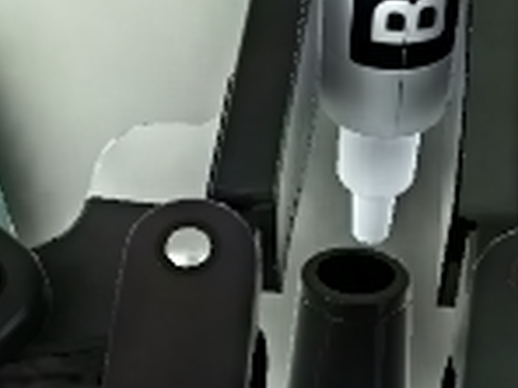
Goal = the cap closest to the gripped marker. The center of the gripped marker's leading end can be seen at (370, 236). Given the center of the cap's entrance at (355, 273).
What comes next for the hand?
Swing the gripped marker's tail end 13 degrees away from the camera, pivoting on its leading end. Shift the gripped marker 5.9 mm towards the camera. Then slide it straight in.
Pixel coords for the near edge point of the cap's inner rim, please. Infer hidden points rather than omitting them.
(353, 294)
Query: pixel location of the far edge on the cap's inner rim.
(357, 253)
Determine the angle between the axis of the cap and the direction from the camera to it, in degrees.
58
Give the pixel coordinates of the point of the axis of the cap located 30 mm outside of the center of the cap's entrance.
(369, 75)
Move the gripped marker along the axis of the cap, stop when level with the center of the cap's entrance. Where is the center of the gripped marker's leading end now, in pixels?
(368, 252)
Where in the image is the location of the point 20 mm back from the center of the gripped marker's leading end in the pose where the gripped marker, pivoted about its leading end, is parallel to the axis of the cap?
(379, 109)
